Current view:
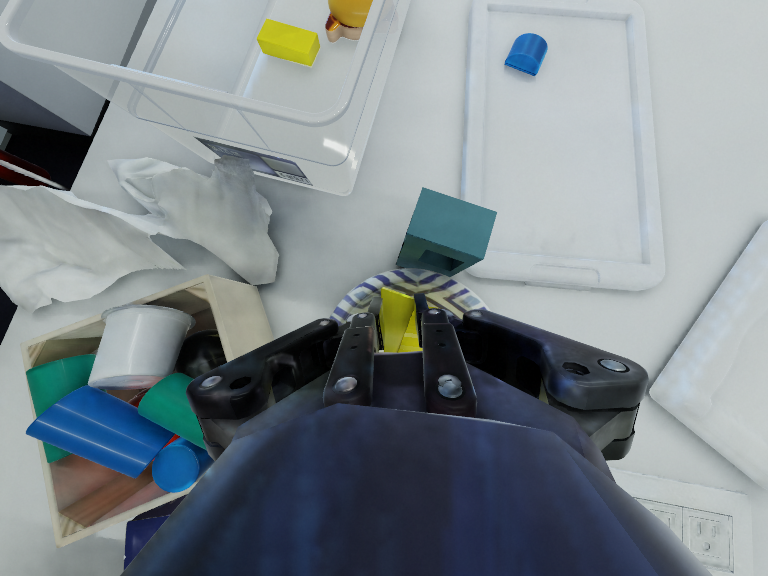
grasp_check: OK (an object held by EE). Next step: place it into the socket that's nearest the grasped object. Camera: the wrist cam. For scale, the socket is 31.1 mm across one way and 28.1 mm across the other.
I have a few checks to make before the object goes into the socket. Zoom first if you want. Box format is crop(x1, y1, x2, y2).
crop(340, 200, 510, 370)
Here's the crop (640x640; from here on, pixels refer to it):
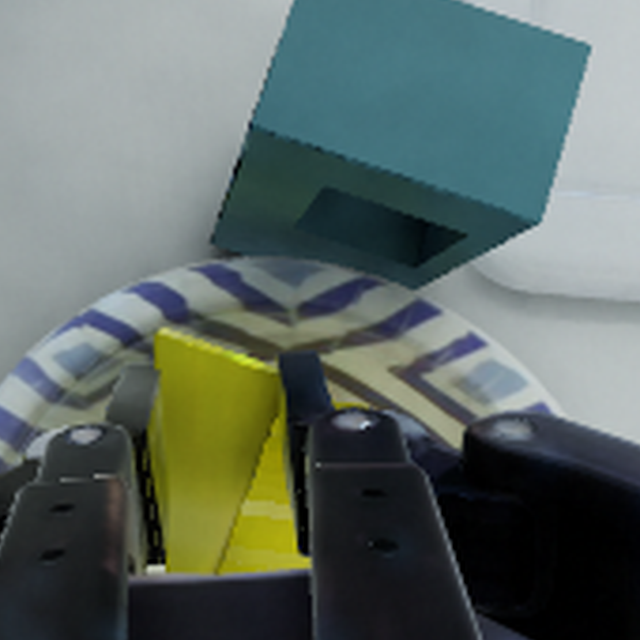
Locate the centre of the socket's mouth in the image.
[373, 230]
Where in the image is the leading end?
[220, 350]
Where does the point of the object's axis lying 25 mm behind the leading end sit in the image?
[176, 471]
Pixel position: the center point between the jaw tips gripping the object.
[222, 403]
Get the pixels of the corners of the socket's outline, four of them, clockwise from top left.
[324, 185], [470, 234], [414, 268], [293, 227]
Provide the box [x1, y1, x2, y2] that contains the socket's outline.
[293, 185, 470, 268]
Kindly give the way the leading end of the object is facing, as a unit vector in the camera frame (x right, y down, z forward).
[0.34, -0.94, -0.04]
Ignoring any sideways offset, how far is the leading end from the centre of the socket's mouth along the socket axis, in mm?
33.3 mm
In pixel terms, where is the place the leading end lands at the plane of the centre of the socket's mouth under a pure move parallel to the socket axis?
[273, 191]
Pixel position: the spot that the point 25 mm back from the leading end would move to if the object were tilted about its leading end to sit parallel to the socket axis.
[178, 474]
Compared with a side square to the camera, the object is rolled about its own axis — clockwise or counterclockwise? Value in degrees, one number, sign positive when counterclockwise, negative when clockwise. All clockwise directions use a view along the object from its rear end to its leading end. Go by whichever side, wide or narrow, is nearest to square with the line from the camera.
-3
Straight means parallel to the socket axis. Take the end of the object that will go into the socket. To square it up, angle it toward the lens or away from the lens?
Away from the lens
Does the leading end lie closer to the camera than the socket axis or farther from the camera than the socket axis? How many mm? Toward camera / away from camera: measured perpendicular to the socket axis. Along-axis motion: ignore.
Unclear from this view: probably between 8.0 mm closer and 3.0 mm farther. I'd look again from closer, or from another side.
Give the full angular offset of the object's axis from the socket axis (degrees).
10°
